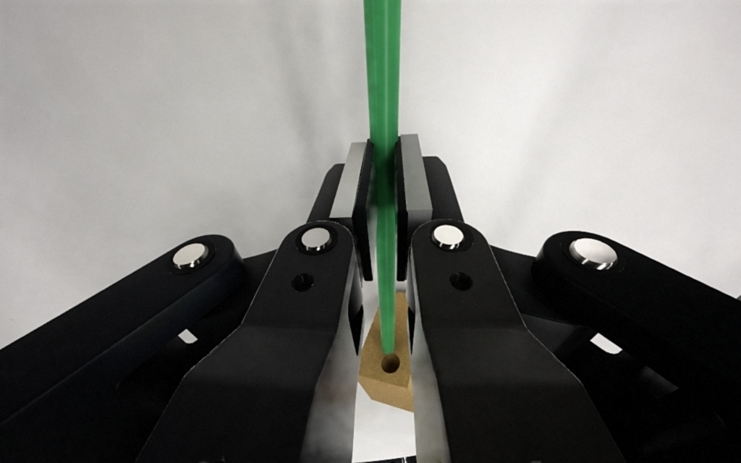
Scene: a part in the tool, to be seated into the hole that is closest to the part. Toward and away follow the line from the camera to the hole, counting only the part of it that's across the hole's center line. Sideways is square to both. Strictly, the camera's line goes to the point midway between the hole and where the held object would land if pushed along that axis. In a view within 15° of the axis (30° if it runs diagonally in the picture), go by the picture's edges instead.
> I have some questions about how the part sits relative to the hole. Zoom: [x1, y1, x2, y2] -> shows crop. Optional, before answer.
[350, 300, 450, 400]
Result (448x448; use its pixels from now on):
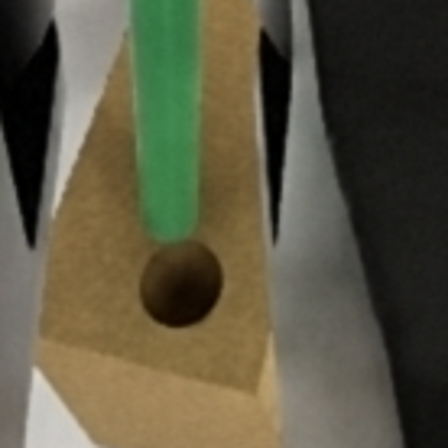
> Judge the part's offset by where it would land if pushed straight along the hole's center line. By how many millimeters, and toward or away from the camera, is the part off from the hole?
7 mm away from the camera.
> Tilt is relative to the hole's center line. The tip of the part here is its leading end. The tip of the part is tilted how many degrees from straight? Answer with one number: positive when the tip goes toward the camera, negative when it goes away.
-12°
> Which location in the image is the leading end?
(169, 213)
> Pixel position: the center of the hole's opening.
(181, 283)
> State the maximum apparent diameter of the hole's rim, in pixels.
91 px
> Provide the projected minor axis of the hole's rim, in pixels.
80 px
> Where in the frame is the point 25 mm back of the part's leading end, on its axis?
(168, 125)
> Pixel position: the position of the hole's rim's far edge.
(162, 246)
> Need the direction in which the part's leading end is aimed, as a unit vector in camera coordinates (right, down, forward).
[0.05, 0.74, 0.67]
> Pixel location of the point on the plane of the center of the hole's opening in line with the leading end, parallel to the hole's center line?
(177, 230)
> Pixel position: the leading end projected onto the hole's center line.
(172, 266)
